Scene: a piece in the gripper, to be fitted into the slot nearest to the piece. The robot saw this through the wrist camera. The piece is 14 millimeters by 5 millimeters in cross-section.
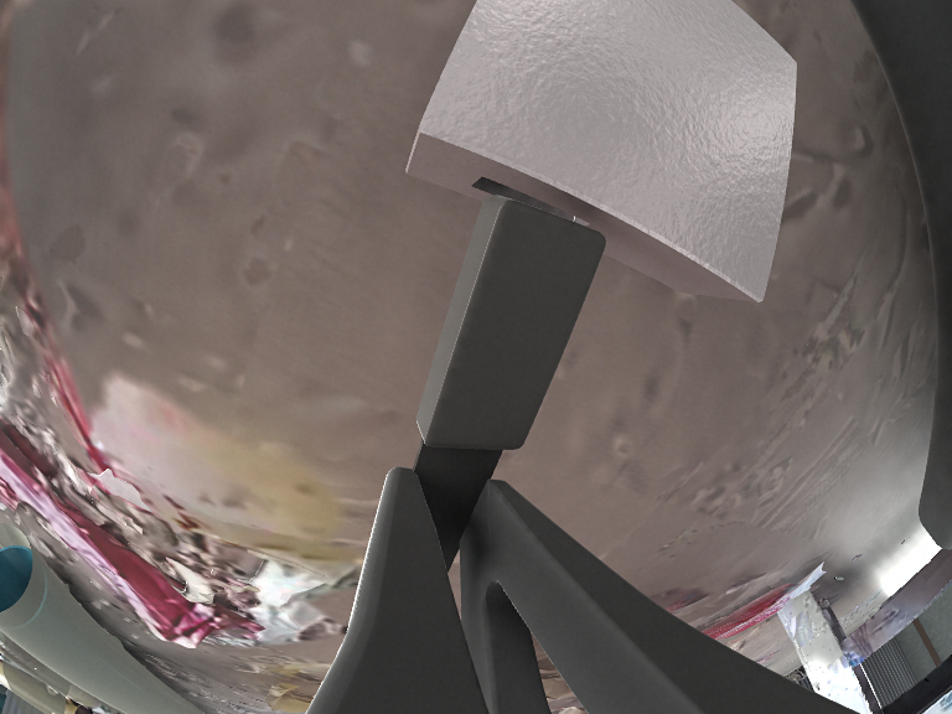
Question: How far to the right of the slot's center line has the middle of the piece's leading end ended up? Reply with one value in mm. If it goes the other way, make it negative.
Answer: 2.5

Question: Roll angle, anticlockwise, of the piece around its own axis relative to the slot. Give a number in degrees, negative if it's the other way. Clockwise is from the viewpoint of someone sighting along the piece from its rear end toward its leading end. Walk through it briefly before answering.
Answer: Across its leading end, its midline runs from (494, 193) to (598, 231)
Matched to the slot, that would run from (490, 192) to (604, 233)
So it's rolled about 11° clockwise
Answer: -11

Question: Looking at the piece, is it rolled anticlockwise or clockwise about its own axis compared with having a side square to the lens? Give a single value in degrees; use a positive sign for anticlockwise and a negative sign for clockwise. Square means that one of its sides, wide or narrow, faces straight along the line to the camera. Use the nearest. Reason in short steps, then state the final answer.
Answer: Across its leading end, its midline runs from (494, 193) to (598, 231)
Square to the camera, that would run from (490, 192) to (610, 235)
So it's rolled about 31° clockwise
Answer: -31

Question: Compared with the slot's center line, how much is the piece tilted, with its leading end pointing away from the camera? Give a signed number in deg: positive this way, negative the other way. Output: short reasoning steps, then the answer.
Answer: If it were straight, the piece would be seen about 75° from end-on
It's seen about 89° from end-on
Its rear end leans 89 - 75 = 14° further from the camera, so its leading end points nearer to the camera
Answer: -14

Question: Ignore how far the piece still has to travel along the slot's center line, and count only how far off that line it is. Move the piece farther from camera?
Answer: Yes

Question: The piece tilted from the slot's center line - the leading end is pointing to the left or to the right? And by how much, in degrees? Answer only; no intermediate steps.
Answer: Right, 1 degree

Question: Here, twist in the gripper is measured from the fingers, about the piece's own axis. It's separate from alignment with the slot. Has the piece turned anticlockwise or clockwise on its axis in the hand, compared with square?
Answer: Clockwise
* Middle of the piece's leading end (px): (550, 212)
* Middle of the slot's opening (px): (530, 203)
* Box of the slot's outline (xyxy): [470, 176, 591, 228]
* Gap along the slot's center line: 2.2 mm
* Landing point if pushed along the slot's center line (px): (556, 195)
